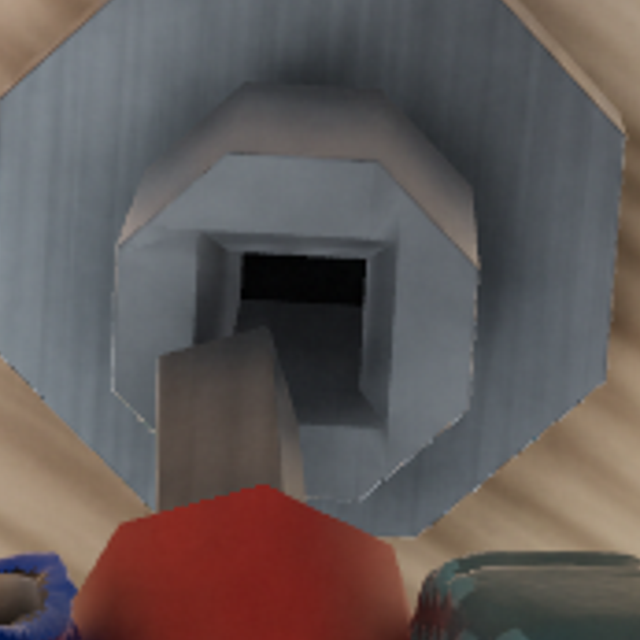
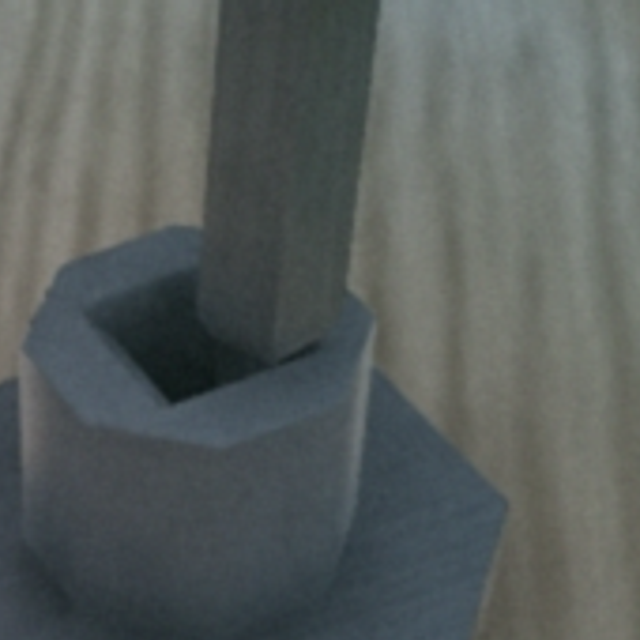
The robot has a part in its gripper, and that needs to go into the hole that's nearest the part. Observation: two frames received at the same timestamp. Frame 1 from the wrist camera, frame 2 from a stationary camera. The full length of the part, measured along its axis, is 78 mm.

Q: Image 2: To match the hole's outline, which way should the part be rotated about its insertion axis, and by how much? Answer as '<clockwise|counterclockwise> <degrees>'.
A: clockwise 18
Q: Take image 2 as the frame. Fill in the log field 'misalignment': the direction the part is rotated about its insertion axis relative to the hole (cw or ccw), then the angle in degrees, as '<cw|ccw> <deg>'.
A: ccw 18
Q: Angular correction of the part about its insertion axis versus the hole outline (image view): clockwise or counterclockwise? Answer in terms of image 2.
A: clockwise
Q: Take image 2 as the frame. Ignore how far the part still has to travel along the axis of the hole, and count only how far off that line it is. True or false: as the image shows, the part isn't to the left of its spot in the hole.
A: True
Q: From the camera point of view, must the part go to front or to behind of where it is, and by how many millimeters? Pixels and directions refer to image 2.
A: To behind, 2 mm
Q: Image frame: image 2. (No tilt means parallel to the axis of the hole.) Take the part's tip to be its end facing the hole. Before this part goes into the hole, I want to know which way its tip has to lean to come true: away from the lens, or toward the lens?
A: Away from the lens
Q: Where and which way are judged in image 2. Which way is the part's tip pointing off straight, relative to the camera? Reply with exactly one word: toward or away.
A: toward
